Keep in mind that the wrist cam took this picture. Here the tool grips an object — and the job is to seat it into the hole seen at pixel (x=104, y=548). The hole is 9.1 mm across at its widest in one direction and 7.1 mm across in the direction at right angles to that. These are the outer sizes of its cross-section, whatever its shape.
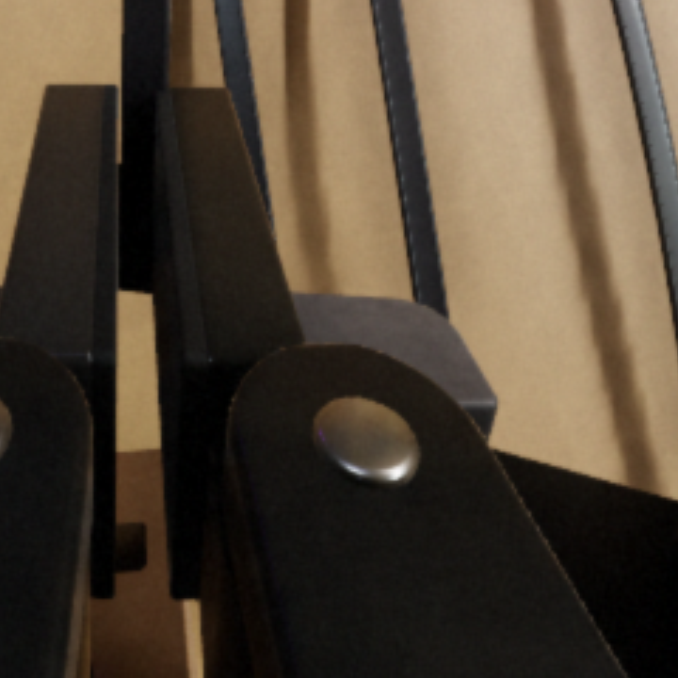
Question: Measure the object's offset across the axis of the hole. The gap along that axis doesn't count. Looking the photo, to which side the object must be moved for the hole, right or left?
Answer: Left
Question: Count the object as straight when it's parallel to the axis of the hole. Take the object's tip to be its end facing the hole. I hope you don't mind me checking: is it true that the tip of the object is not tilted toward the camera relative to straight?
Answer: Yes
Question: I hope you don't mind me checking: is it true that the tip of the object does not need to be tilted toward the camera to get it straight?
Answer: No
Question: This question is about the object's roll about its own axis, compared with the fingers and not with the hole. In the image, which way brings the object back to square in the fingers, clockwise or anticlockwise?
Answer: anticlockwise
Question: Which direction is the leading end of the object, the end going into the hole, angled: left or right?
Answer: left
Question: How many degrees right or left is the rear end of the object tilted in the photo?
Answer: 5° right.
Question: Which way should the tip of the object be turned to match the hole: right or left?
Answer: Right
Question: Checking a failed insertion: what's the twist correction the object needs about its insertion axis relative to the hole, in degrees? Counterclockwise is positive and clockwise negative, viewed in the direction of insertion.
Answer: 12°
